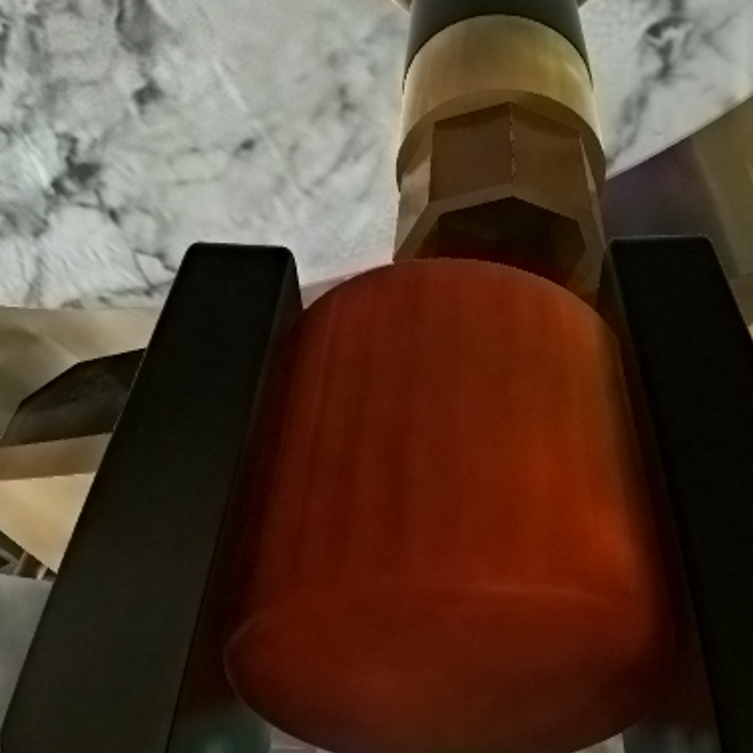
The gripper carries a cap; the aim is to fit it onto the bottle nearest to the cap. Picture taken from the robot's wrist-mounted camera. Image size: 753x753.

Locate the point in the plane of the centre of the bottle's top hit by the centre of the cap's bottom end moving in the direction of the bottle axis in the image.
(460, 213)

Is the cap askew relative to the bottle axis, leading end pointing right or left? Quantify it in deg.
1° left

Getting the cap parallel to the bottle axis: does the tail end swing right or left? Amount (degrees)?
1° left

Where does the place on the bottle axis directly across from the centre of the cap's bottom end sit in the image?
(508, 448)

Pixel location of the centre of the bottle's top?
(503, 266)

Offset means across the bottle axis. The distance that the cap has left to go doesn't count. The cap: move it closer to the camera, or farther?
Farther

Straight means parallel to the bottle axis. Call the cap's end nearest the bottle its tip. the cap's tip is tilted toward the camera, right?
no

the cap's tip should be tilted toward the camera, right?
yes

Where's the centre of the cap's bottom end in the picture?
(454, 399)
